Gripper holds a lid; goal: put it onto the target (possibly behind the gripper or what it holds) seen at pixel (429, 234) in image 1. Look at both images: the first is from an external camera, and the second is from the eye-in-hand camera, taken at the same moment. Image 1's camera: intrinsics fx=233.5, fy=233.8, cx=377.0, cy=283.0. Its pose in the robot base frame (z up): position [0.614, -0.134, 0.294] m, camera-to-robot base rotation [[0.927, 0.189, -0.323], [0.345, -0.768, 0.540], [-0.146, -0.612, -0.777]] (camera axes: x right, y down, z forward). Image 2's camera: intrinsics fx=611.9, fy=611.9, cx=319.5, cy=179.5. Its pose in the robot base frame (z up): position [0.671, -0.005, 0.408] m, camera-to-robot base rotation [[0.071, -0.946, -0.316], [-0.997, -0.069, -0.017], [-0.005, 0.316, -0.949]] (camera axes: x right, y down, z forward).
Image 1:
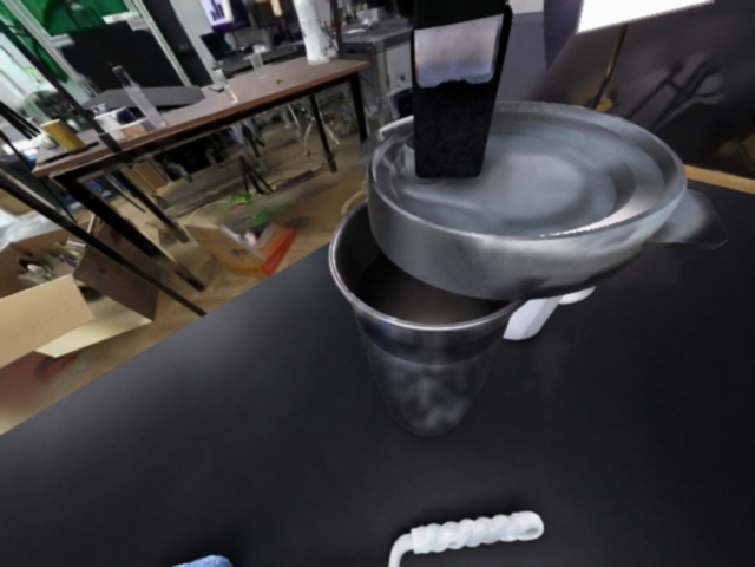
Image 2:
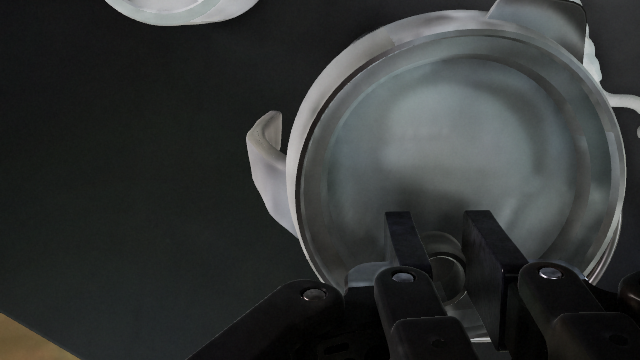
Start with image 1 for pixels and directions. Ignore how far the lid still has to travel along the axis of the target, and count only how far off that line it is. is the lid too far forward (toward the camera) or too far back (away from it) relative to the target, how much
too far back, 16.1 mm
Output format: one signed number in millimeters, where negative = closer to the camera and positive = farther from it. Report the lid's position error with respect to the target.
16.1
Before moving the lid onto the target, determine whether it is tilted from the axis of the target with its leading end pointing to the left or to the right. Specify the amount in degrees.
left, 0.5°
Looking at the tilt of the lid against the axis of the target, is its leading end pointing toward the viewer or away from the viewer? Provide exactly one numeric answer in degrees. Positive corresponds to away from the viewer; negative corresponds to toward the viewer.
0.7
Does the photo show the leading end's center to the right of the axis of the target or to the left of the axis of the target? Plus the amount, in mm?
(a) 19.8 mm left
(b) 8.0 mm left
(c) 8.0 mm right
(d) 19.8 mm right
d
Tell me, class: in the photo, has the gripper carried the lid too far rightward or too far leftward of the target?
It has carried it too far rightward.
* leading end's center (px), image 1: [487, 202]
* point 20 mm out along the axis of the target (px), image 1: [431, 187]
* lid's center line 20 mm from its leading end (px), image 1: [500, 149]
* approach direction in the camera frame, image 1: [0.15, 0.61, 0.78]
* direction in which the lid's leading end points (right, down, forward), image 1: [0.14, 0.60, 0.79]
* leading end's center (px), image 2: [444, 172]
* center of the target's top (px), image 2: [488, 229]
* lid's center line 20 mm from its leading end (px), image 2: [459, 195]
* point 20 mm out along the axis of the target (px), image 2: [506, 256]
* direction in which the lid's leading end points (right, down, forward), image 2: [-0.01, -0.31, 0.95]
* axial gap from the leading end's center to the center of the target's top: 4.4 mm
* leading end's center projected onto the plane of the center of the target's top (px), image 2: [441, 168]
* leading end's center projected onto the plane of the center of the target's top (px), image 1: [484, 212]
